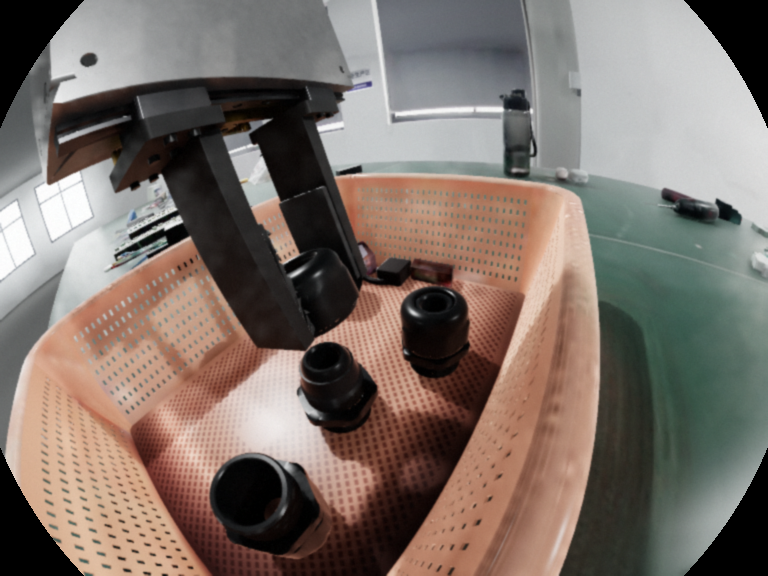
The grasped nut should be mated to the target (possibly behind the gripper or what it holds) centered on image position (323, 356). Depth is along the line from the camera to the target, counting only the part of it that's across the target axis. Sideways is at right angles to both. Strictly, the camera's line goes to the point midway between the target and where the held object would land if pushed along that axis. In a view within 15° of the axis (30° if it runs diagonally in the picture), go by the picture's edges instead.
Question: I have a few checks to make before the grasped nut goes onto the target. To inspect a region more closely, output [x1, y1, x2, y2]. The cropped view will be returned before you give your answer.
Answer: [240, 210, 410, 380]
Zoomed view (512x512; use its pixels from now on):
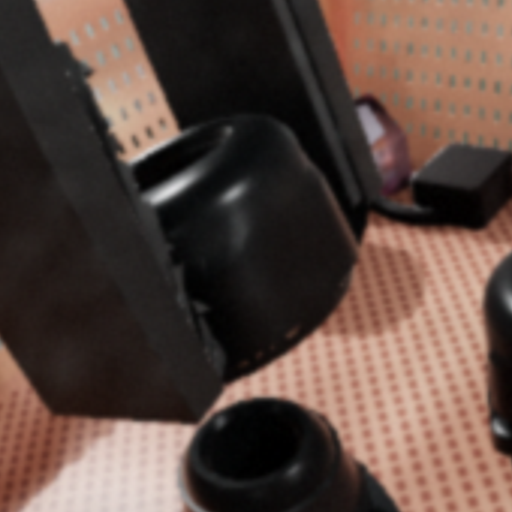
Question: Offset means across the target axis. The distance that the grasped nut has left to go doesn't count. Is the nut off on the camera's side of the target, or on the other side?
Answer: the other side
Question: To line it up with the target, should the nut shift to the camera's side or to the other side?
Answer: the camera's side
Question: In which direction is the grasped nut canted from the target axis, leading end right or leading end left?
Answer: right
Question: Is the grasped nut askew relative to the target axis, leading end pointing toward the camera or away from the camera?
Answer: toward
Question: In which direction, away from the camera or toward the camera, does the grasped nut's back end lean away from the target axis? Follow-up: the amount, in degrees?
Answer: away, 11°
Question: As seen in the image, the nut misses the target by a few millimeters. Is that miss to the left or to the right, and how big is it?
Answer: To the right, 4.5 mm
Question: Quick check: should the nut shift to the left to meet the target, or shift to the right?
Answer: It should shift to the left.
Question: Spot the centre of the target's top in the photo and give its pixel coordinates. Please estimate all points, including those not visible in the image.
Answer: (250, 440)
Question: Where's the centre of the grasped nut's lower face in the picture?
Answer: (241, 316)
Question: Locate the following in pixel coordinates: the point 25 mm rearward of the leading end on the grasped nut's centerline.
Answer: (160, 173)
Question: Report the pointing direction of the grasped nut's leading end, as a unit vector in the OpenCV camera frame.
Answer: [0.37, 0.83, 0.41]
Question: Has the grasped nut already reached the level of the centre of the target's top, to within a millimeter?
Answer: no
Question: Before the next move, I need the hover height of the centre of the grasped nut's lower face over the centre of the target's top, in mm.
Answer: 18.4 mm
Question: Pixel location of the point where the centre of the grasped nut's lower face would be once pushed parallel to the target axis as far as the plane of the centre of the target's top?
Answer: (268, 406)
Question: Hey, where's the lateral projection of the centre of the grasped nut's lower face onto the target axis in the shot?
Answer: (219, 350)
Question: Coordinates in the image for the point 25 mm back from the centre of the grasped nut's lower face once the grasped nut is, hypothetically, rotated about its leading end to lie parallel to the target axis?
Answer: (199, 169)
